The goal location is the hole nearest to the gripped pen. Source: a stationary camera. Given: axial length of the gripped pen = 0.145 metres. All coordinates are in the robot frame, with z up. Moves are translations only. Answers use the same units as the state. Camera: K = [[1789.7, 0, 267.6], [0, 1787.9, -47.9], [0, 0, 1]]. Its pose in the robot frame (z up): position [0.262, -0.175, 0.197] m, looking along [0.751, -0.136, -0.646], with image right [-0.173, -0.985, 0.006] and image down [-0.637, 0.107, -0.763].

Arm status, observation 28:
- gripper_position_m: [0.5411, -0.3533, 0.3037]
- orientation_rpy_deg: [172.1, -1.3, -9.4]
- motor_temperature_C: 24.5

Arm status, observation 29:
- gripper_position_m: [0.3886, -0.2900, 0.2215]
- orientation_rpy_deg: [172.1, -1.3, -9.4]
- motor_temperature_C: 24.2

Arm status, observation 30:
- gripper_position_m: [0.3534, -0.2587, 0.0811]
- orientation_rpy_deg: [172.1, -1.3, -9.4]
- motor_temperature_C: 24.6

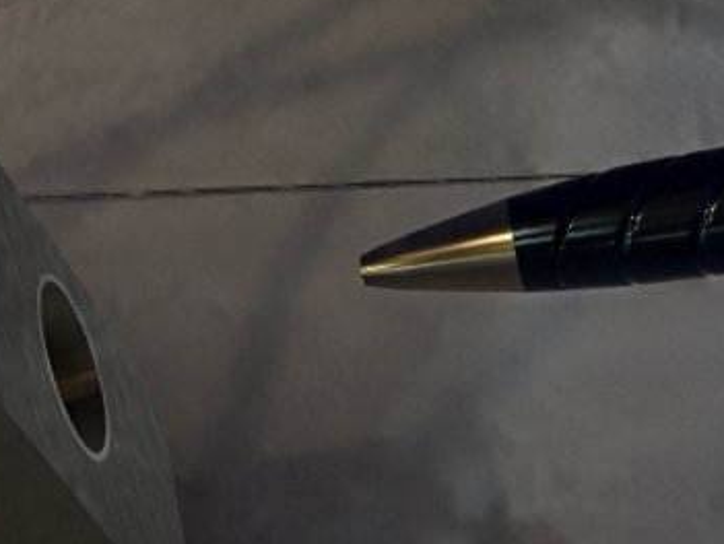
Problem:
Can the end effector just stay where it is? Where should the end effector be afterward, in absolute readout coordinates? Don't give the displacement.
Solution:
[0.3534, -0.2587, 0.0811]
